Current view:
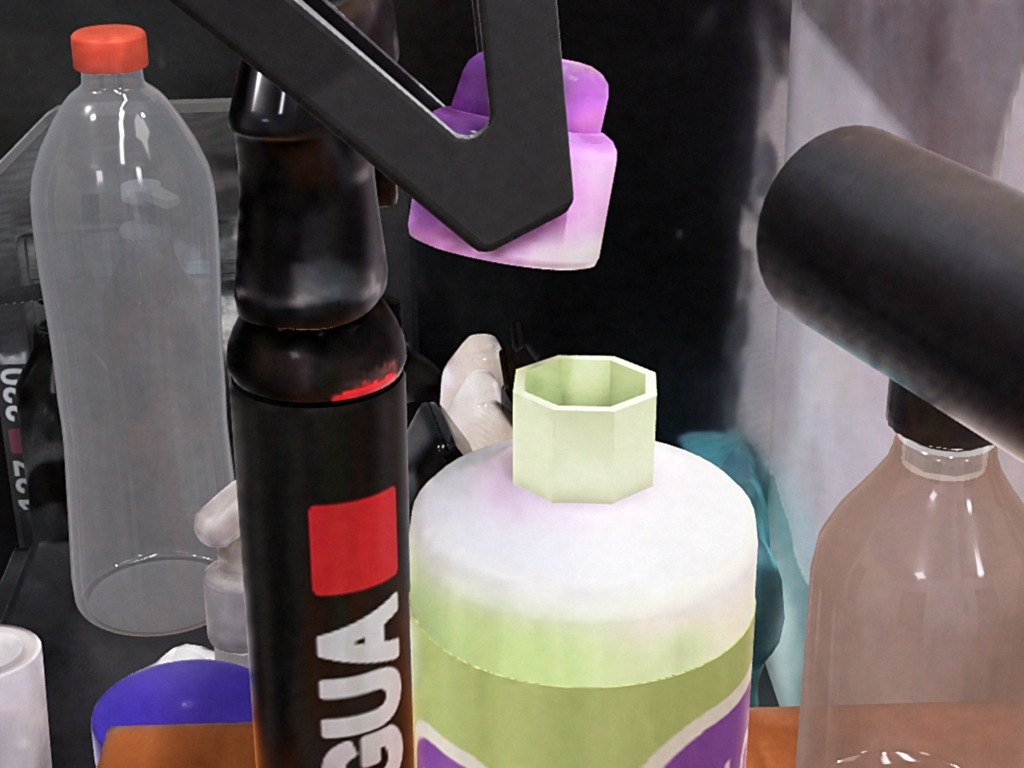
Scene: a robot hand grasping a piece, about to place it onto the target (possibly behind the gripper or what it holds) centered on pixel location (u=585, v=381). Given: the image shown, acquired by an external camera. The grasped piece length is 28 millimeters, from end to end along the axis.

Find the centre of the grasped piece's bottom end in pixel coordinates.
[502, 250]

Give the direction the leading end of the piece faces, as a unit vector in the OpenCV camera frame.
[-0.17, 0.96, 0.21]

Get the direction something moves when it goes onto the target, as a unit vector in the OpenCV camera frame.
[0.00, 0.92, 0.40]

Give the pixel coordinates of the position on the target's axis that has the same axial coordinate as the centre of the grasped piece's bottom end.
[587, 249]

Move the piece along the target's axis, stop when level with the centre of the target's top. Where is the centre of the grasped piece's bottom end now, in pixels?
[502, 382]

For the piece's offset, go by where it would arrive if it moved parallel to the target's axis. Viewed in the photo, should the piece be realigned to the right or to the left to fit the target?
Right

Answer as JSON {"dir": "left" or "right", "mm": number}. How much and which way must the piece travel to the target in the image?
{"dir": "right", "mm": 12.1}

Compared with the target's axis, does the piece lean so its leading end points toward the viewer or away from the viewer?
Toward

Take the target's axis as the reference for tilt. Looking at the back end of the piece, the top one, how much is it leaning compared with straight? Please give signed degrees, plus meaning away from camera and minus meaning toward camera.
+11°

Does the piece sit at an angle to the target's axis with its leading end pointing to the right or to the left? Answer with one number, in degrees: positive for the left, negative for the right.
10

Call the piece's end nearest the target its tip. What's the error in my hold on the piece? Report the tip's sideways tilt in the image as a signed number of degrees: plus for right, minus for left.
-10°

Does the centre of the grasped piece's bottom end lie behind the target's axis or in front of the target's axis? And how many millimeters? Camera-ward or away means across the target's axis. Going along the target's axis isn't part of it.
0.6 mm in front
